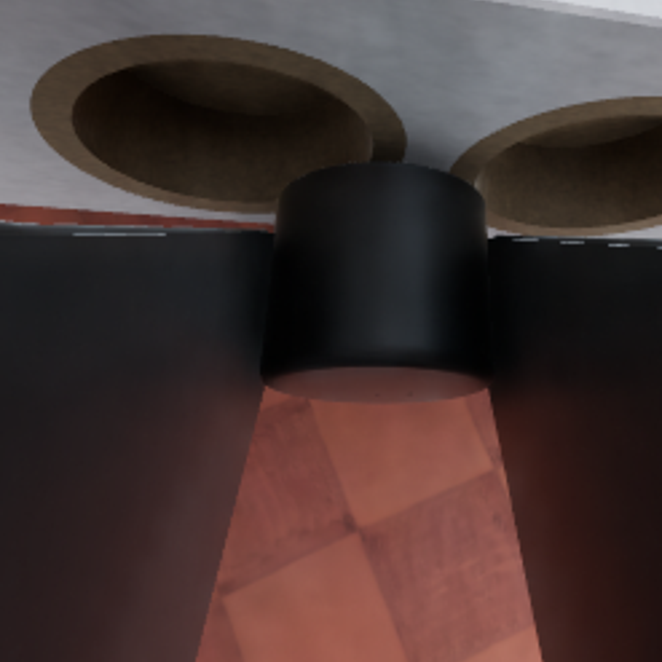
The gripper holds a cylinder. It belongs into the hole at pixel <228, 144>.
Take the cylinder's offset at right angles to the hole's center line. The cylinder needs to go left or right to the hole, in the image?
Left
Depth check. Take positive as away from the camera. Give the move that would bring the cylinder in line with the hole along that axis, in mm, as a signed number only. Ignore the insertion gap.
-12.8
